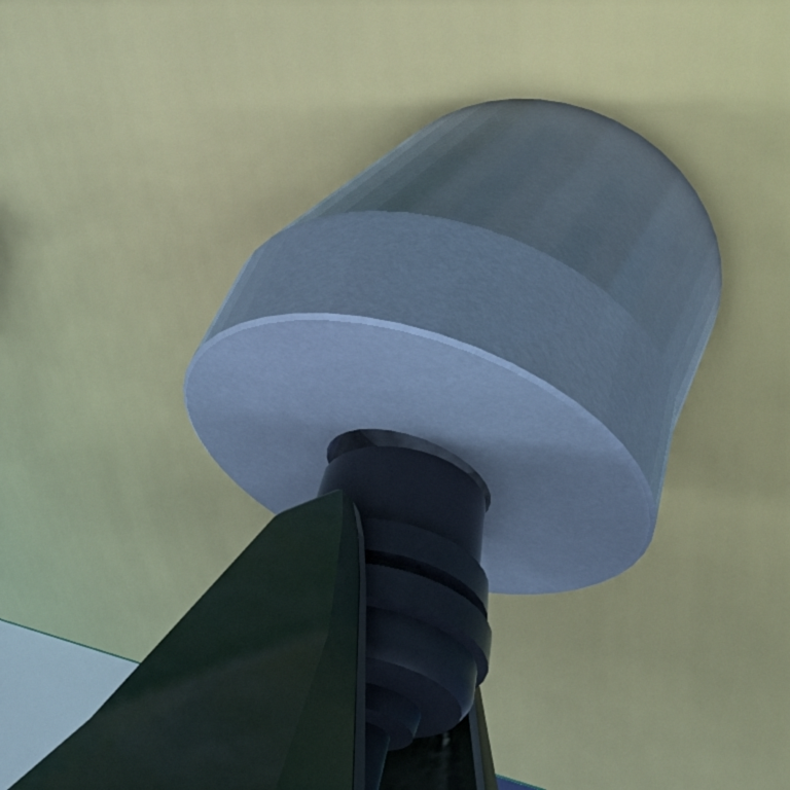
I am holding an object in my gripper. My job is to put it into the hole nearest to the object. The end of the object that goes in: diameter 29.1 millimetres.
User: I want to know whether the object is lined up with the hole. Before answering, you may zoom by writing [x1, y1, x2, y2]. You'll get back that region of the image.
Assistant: [140, 290, 580, 730]
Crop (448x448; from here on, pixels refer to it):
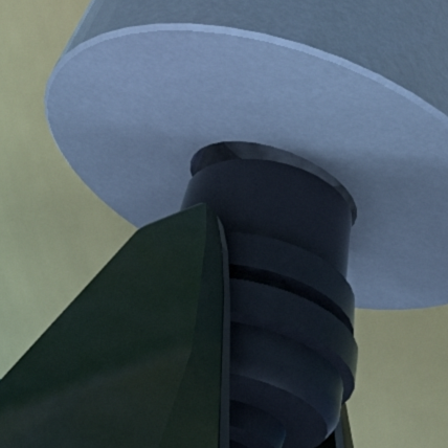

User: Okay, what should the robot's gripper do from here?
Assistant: Tilt the object's tail end 7.1° left and 6.7° farther from the camera, pivoting on its leading end. Move the object 2.5 mm farther from the camera. Then push it straight in.
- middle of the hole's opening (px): [272, 192]
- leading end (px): [267, 210]
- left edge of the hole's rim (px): [190, 163]
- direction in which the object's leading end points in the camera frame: [0.17, -0.76, 0.63]
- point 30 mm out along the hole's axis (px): [214, 353]
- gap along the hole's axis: 4.8 mm
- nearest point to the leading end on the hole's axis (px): [263, 216]
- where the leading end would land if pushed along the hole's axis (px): [276, 186]
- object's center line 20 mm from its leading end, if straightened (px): [228, 318]
